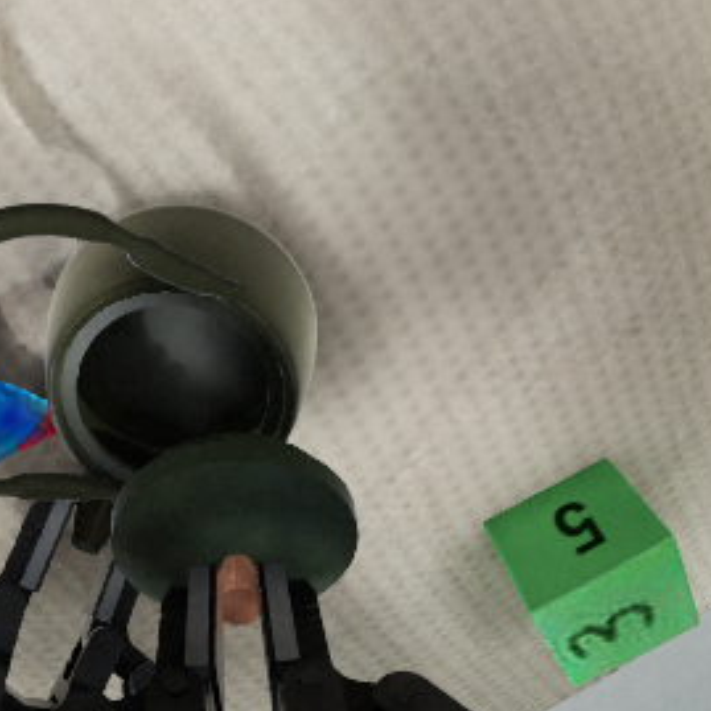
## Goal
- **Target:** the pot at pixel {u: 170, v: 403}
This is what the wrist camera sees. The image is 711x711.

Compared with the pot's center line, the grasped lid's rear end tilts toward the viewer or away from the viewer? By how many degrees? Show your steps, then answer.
If it were straight, the grasped lid would be seen about 35° from end-on
It's seen about 48° from end-on
Its rear end leans 48 - 35 = 13° away from the viewer, so its leading end points toward the viewer
So: 13° away

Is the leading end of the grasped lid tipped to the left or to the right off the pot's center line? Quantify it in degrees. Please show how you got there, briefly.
Leading end at (233, 508)
30 mm back along its center line: (238, 596)
If it were straight, that would be at (235, 578)
The difference has a component of 4.4 px to the right
At about 4.07 px/mm, that's 4.4 / 4.07 = 1.1 mm
Its rear end leans asin(1.1 / 30) = 2° that way, so its leading end points to the left
So: 2° left

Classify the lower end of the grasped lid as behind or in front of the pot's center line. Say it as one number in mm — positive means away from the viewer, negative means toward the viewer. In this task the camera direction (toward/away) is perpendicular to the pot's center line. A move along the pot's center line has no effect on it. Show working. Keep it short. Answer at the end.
Leading end at (233, 508), pot at (170, 403)
Gap along the axis ≈ 27.4 mm
Pushed straight in, it lands at (232, 457)
Its miss has a component of 50.3 px away from the viewer
Scale that way ≈ 2.9 px/mm
Offset = 50.3 / 2.9 = 17.3 mm
So: 17.3

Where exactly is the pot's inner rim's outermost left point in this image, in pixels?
(56, 395)

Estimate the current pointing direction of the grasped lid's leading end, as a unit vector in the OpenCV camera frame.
[-0.12, -0.63, 0.77]

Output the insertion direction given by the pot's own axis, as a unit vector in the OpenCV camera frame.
[-0.12, -0.44, 0.89]

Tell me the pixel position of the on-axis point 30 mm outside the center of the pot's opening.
(162, 454)

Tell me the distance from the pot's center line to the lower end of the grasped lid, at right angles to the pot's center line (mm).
26.3
